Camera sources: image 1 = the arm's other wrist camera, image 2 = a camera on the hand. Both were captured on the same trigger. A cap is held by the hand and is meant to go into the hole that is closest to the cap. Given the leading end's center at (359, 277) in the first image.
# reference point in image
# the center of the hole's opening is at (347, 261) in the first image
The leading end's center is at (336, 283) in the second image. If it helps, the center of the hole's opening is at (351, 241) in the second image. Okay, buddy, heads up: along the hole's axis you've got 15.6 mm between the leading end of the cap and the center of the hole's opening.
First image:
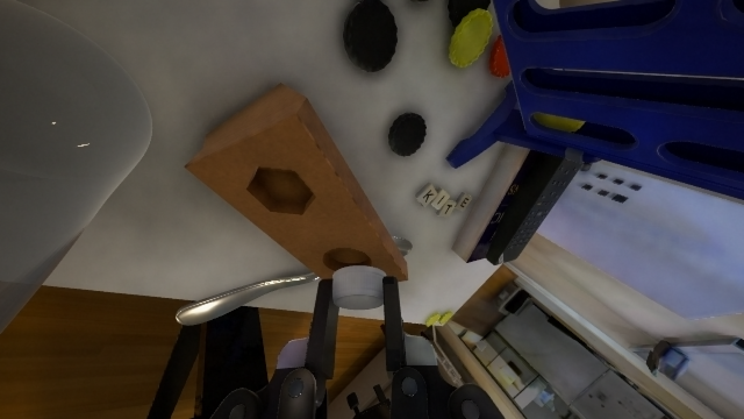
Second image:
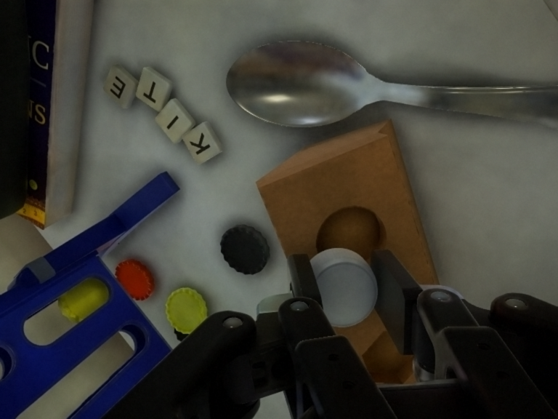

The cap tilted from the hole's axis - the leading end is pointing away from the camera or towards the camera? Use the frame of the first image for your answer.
towards

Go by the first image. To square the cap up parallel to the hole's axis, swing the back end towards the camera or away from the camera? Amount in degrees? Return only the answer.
4.5° towards

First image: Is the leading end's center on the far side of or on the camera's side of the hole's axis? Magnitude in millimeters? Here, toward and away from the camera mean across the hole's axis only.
13 mm to the camera's side

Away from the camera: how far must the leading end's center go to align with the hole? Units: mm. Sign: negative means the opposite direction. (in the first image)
13

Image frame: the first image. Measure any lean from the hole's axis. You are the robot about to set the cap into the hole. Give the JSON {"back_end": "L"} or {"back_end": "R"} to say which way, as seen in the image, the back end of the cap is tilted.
{"back_end": "R"}
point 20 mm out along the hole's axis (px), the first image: (342, 294)
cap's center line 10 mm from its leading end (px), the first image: (359, 296)
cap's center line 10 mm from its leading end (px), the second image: (342, 292)
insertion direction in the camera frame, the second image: [-0.12, -0.25, 0.96]
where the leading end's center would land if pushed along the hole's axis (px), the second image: (327, 268)
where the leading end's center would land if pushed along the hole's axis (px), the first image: (361, 251)

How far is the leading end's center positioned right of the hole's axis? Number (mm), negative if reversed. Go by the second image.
-10
